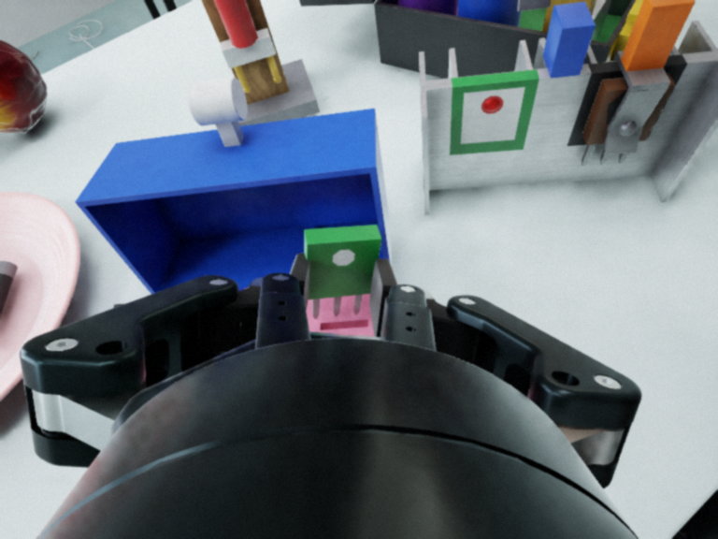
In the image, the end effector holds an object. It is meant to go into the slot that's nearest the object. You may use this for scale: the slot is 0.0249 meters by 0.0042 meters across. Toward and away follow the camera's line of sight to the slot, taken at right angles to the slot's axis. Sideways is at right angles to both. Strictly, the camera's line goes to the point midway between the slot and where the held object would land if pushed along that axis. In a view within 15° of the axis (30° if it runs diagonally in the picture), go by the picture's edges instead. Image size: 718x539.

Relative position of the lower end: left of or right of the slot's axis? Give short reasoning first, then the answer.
Lower end at [335, 316], slot at [344, 324]
Gap along the axis ≈ 11.0 mm
Pushed straight in, it lands at [340, 325]
Its miss has a component of 3.8 px left
Scale that way ≈ 1.97 px/mm
Offset = 3.8 / 1.97 = 1.9 mm
So: left
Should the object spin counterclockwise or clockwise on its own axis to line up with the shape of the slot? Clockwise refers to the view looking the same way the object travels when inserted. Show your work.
Across its lower end, its midline runs from [313, 318] to [357, 313]
Matched to the slot, that would run from [313, 314] to [358, 317]
So it's rolled about 11° counterclockwise
So: clockwise
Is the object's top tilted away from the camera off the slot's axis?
yes
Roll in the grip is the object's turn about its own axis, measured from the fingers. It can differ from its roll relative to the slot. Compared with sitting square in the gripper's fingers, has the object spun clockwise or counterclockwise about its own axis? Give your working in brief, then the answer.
Across its lower end, its midline runs from [313, 318] to [357, 313]
Square in the fingers, that would run from [313, 314] to [358, 317]
So it's rolled about 13° counterclockwise
So: counterclockwise
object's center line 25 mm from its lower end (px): [338, 282]
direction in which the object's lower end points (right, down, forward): [-0.09, 0.68, 0.72]
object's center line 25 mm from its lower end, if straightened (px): [324, 291]
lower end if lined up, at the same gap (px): [340, 315]
